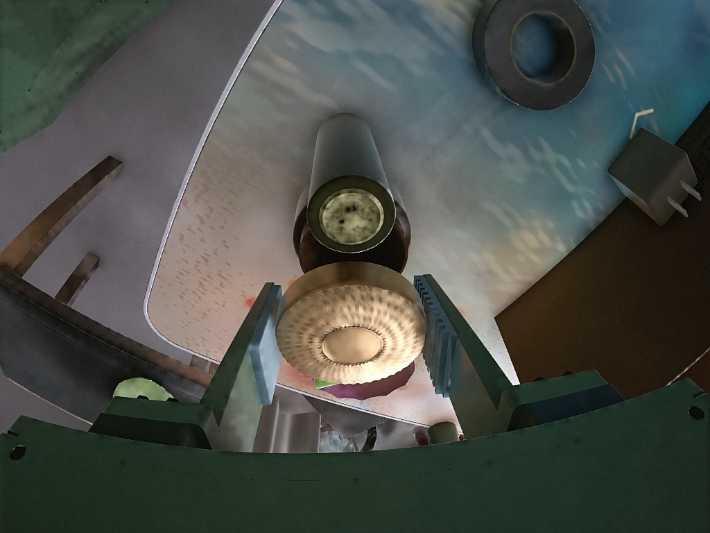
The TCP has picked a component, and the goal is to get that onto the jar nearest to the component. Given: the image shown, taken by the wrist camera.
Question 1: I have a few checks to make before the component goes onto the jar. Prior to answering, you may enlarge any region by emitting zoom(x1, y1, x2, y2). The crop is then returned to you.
zoom(230, 90, 500, 360)
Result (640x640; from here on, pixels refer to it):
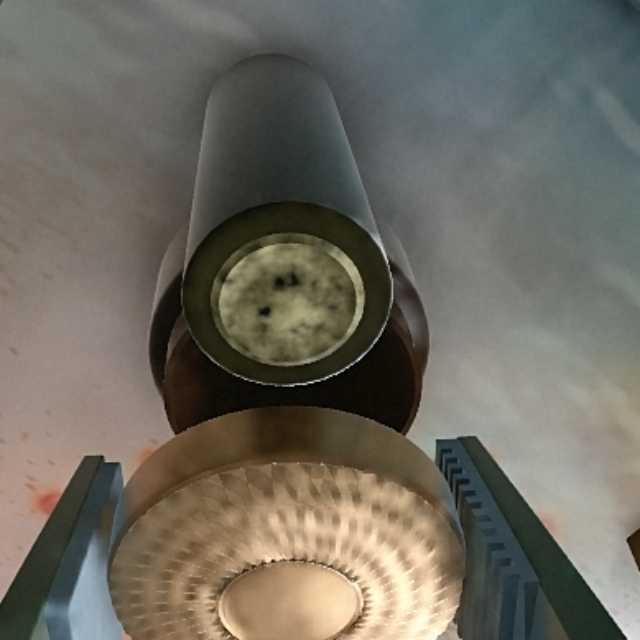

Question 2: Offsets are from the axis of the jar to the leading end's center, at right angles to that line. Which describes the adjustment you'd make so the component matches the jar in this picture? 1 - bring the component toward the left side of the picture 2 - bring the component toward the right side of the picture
2

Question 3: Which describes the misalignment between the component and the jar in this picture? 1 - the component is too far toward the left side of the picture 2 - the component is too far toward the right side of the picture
1
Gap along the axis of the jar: 27.5 mm
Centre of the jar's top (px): (293, 396)
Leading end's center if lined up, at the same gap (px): (302, 503)
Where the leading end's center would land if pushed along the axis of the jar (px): (279, 433)

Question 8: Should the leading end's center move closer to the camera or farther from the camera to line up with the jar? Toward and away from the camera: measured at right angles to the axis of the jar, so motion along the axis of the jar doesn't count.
Closer

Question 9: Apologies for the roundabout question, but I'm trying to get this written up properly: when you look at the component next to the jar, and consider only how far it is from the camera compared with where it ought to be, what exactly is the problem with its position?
It's too far from the camera
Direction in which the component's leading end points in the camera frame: [-0.05, -0.61, 0.79]

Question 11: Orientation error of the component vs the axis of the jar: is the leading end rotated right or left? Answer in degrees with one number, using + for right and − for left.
0.3
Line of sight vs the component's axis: 46.4°
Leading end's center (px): (285, 541)
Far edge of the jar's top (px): (299, 493)

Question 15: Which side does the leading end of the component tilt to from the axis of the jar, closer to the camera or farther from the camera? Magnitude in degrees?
0.0°
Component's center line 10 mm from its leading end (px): (288, 589)
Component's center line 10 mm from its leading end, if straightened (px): (288, 589)
